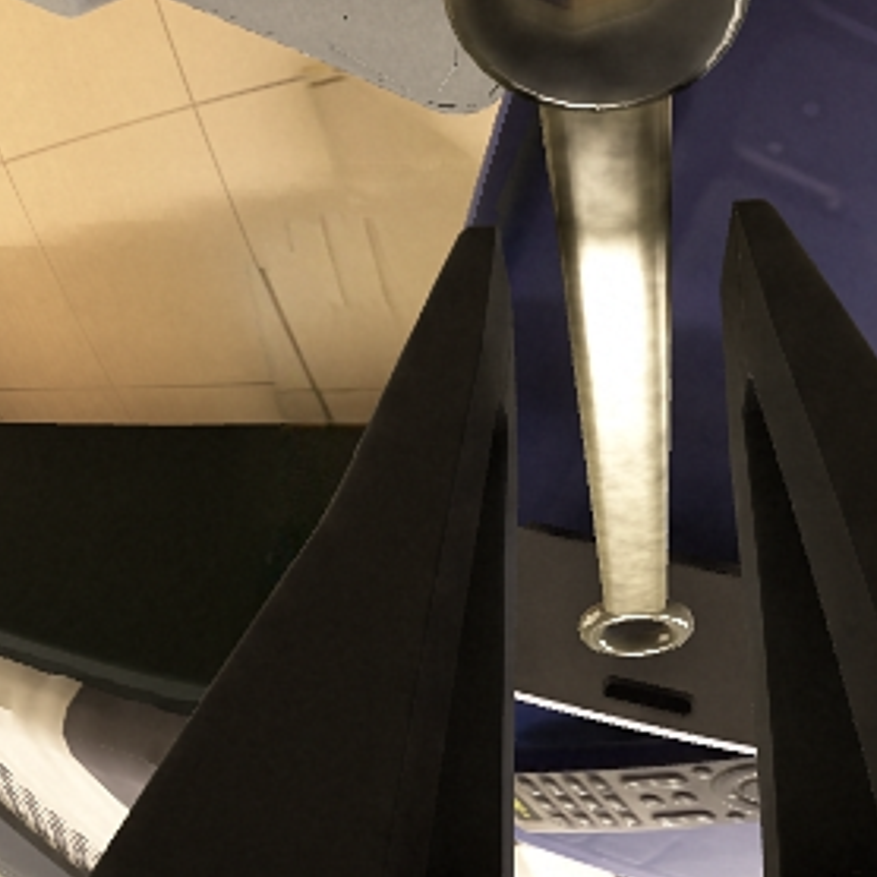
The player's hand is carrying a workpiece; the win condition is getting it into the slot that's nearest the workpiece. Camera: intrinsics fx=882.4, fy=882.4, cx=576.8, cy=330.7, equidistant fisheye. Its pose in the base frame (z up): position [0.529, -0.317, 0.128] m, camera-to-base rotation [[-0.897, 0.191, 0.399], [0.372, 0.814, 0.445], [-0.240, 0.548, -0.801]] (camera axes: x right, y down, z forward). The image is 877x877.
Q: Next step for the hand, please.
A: Swing the workpiece's rear end 14° toward the bottom of the picture, pivoting on its leading end. Roll it 17° clockwise, as seen from its rear end. Move the workpiece 2.0 mm right and 4.8 mm toward the bottom of the picture. Then guide it straight in.
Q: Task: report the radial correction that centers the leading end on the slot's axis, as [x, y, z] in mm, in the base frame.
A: [-2.0, 3.0, 3.8]
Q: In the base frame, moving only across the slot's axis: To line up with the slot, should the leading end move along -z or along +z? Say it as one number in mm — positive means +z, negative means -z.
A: 3.8
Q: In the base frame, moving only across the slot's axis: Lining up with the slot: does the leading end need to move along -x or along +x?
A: -x
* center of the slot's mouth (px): (648, 695)
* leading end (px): (637, 649)
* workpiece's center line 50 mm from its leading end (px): (628, 484)
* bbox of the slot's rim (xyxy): [601, 675, 695, 714]
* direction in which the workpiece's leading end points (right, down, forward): [0.08, 0.69, 0.72]
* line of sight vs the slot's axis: 6°
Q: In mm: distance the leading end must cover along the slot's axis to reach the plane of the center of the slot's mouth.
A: Hard to tell when looking along the axis: about 23 to 42 mm. A look from the side would settle it.
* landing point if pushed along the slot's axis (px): (637, 671)
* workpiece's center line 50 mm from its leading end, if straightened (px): (637, 581)
